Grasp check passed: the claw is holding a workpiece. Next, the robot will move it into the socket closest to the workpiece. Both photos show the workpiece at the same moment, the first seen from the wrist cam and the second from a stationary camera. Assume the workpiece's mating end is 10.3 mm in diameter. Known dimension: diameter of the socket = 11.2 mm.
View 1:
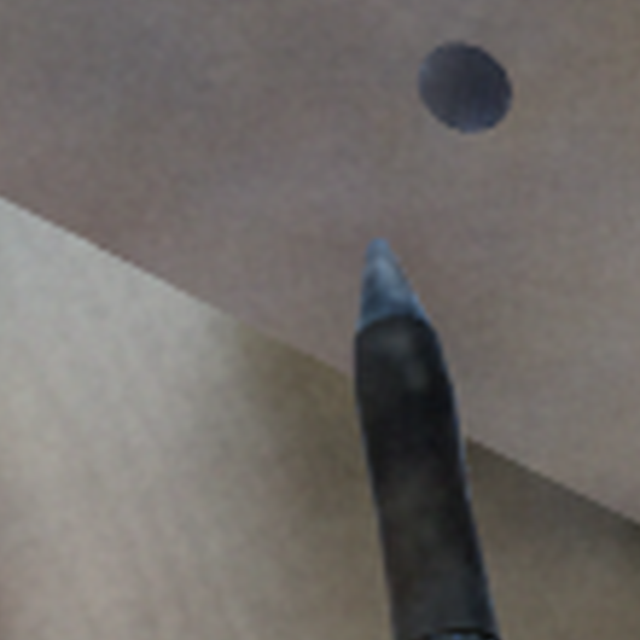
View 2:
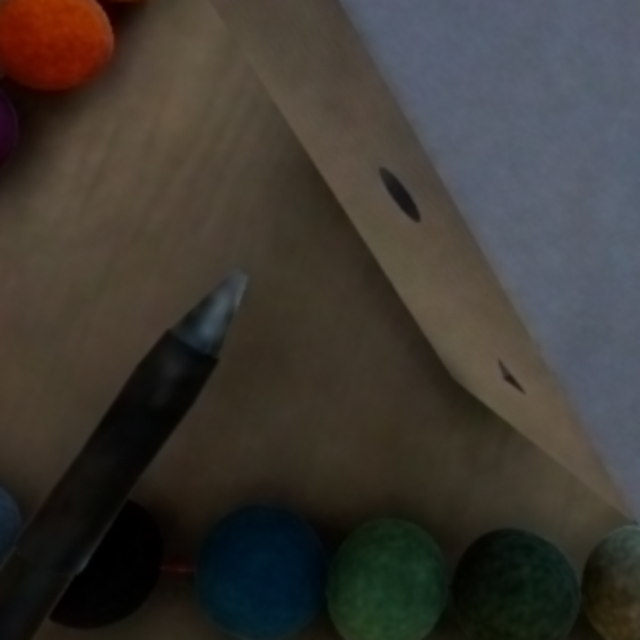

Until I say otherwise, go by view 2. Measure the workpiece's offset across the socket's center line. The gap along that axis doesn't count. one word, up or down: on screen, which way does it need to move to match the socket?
down

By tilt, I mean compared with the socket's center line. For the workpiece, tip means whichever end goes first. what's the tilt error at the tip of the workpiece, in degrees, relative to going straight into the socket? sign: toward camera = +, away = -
+5.6°

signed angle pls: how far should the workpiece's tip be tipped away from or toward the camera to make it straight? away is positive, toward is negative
+5.6°

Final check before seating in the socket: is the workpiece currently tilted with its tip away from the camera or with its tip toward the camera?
It is tilted with its tip 5.6° toward the camera.

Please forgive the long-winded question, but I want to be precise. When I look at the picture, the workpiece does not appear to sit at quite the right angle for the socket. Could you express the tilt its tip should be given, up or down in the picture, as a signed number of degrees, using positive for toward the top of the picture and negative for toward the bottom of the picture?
-21.2°
